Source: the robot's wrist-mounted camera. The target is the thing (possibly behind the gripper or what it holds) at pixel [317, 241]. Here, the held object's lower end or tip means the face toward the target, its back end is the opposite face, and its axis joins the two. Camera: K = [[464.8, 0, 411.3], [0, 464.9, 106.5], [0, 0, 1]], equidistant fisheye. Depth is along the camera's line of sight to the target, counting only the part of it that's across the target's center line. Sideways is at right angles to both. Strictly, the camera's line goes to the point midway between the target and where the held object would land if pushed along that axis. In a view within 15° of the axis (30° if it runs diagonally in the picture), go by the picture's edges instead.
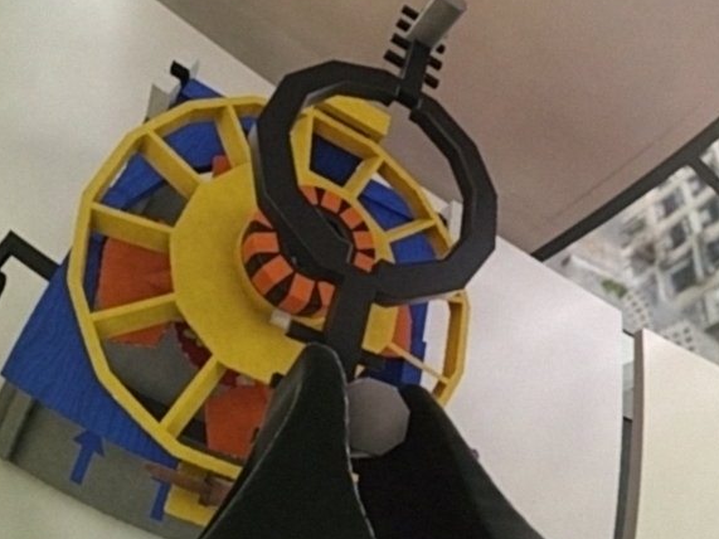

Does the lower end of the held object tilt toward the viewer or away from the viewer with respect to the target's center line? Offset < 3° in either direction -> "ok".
ok
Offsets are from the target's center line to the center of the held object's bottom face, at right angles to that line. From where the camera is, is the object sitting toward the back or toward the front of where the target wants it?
front
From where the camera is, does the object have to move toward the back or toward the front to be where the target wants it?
back
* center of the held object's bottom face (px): [379, 177]
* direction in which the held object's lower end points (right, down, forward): [-0.53, 0.61, 0.59]
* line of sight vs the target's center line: 34°
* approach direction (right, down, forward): [-0.52, 0.61, 0.59]
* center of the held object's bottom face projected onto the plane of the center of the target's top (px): [300, 261]
